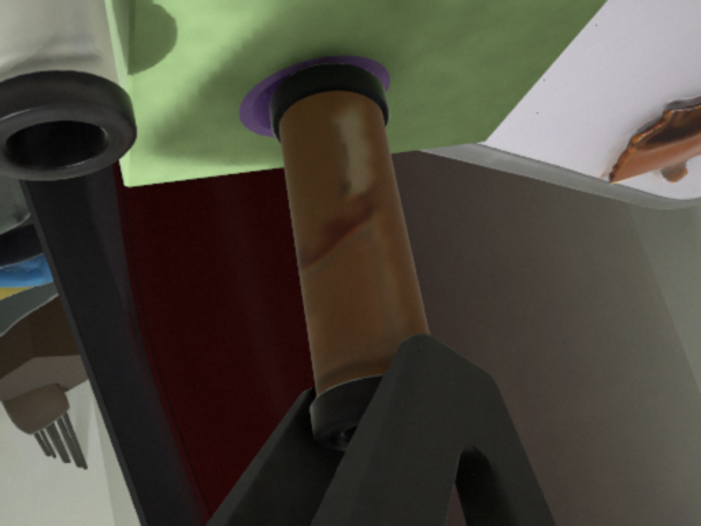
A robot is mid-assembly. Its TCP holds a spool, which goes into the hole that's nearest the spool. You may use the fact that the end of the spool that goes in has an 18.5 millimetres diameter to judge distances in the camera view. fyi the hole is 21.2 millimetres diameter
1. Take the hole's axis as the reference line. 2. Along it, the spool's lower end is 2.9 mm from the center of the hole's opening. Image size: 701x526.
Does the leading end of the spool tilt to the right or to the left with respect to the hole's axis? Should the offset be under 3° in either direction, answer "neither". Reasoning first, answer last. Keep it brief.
Leading end at x=327, y=100
30 mm back along its center line: x=350, y=268
If it were straight, that would be at x=378, y=277
The difference has a component of 23.8 px to the left
At about 6.92 px/mm, that's 23.8 / 6.92 = 3.4 mm
Its tail end leans asin(3.4 / 30) = 7° that way, so its leading end points to the right
So: Right
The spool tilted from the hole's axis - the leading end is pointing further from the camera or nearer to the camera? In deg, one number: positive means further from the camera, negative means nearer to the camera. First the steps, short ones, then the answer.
If it were straight, the spool would be seen about 63° from end-on
It's seen about 51° from end-on
Its tail end leans 63 - 51 = 12° nearer to the camera, so its leading end points further from the camera
So: 12
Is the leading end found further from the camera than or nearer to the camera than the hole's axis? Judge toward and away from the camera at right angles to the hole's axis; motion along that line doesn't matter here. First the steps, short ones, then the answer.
Leading end at x=327, y=100, hole at x=315, y=99
Gap along the axis ≈ 2.9 mm
Pushed straight in, it lands at x=323, y=85
Its miss has a component of 12.2 px nearer to the camera
Scale that way ≈ 2.95 px/mm
Offset = 12.2 / 2.95 = 4.1 mm
So: Nearer
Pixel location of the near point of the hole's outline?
x=305, y=68
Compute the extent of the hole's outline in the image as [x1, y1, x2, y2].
[251, 63, 377, 131]
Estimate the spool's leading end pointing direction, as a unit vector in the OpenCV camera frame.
[-0.12, -0.88, 0.46]
